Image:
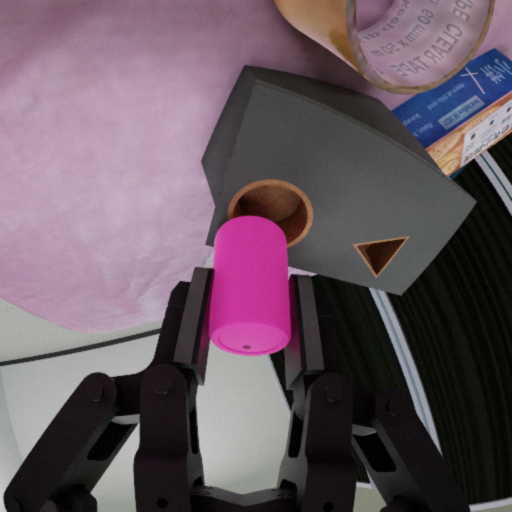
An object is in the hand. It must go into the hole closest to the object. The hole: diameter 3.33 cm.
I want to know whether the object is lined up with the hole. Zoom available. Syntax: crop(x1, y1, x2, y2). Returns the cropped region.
crop(140, 70, 410, 340)
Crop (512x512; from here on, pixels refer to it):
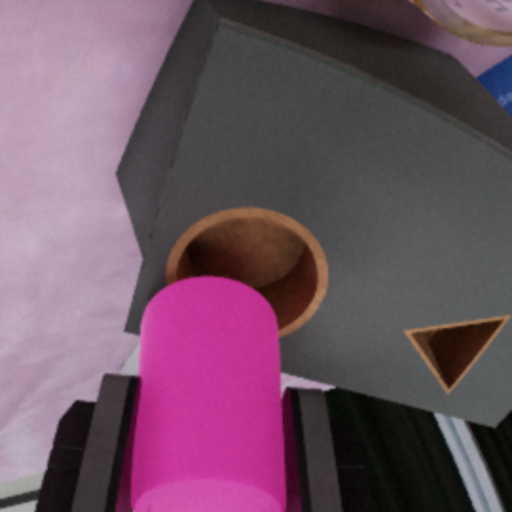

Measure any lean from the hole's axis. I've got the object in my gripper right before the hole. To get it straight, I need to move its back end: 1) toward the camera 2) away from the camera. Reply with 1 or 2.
1

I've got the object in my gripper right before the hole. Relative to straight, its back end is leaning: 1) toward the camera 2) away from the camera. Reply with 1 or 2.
2

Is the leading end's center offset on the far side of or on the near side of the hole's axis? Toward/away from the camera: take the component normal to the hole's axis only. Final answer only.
far side

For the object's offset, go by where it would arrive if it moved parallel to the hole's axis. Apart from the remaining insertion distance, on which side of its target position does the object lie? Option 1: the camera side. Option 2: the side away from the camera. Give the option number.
2

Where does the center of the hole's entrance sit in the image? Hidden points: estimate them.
(247, 281)

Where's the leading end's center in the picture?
(209, 330)

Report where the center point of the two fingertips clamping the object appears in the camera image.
(209, 436)

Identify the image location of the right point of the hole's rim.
(317, 282)

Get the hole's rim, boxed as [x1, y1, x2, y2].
[176, 218, 318, 335]

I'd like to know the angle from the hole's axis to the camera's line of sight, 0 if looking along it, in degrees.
32

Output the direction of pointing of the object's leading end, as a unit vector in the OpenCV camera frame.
[0.01, -0.71, 0.70]

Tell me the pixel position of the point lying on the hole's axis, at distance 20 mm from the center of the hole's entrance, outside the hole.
(250, 335)

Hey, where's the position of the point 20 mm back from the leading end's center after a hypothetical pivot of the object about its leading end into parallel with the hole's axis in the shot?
(206, 390)

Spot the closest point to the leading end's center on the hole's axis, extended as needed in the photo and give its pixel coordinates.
(248, 295)

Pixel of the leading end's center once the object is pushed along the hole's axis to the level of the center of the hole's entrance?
(210, 315)
